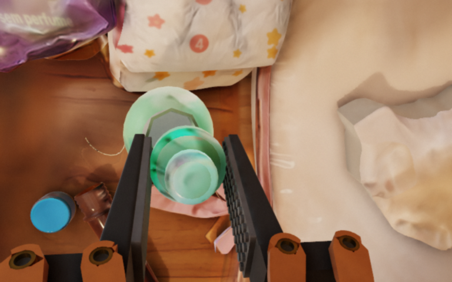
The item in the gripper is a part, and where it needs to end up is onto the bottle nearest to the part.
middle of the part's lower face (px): (187, 160)
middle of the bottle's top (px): (173, 136)
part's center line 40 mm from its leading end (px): (191, 179)
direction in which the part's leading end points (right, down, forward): [-0.16, -0.12, 0.98]
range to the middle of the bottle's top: 16.8 cm
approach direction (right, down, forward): [-0.21, -0.07, 0.97]
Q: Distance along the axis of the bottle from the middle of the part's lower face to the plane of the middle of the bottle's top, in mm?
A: Can't tell exactly from nearly end-on: about 0 to 9 mm. A side view would help.
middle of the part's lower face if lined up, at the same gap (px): (174, 137)
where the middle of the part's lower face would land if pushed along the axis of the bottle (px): (185, 158)
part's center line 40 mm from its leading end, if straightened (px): (198, 173)
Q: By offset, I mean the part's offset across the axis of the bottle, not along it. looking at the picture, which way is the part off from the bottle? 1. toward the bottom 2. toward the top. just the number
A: 1
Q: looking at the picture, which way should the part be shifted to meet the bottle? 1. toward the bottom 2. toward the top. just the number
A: 2
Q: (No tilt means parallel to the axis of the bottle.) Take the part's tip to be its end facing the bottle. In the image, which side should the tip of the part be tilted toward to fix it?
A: Left
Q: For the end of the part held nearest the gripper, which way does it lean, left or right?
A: left
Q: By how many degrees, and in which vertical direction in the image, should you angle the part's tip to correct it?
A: 3° down
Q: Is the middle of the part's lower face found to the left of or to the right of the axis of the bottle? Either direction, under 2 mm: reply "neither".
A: right
